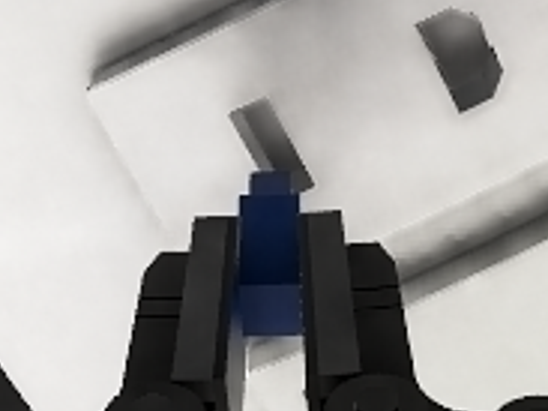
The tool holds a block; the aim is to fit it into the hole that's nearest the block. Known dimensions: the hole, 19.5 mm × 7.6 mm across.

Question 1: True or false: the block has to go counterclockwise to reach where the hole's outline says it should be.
True.

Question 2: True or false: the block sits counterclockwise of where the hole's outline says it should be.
False.

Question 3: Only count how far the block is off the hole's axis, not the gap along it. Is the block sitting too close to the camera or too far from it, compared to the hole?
Too far

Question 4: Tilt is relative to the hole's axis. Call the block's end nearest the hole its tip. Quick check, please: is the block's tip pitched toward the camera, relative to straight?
Yes

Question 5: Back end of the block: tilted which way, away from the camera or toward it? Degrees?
Away from the camera, 5°
